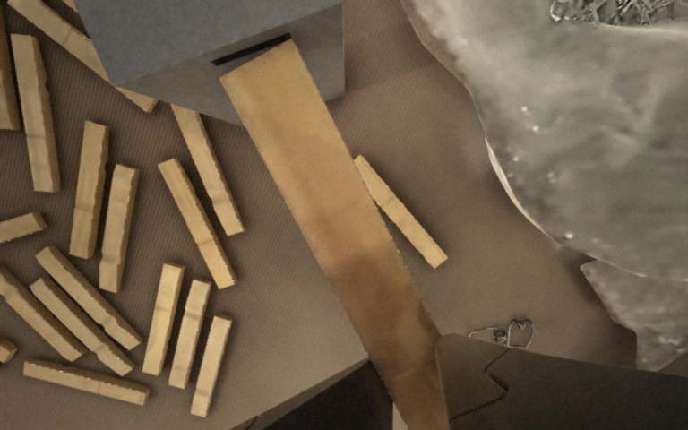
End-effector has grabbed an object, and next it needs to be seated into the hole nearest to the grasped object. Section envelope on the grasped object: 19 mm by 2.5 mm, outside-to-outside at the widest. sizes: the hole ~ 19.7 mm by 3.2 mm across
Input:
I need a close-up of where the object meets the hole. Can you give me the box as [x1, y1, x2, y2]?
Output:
[90, 0, 460, 370]
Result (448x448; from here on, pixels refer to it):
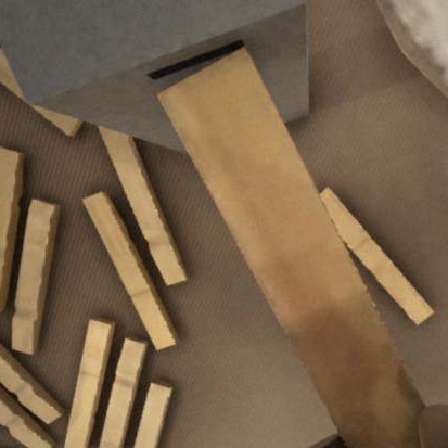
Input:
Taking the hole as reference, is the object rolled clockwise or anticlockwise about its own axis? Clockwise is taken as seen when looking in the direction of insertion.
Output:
Clockwise
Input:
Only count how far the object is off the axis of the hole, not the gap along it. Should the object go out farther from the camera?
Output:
Yes
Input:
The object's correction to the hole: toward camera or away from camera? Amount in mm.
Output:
Away from camera, 2 mm.
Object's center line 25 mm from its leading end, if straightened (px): [247, 200]
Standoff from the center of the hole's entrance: 0.3 cm
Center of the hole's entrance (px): [196, 60]
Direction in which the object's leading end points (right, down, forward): [-0.46, -0.88, -0.11]
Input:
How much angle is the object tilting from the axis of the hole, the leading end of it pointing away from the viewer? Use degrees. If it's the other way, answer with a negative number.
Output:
6.1
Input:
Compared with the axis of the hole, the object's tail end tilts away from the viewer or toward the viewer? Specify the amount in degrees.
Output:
Toward, 6.1°
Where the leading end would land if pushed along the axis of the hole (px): [196, 56]
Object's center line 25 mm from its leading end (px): [264, 192]
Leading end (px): [202, 73]
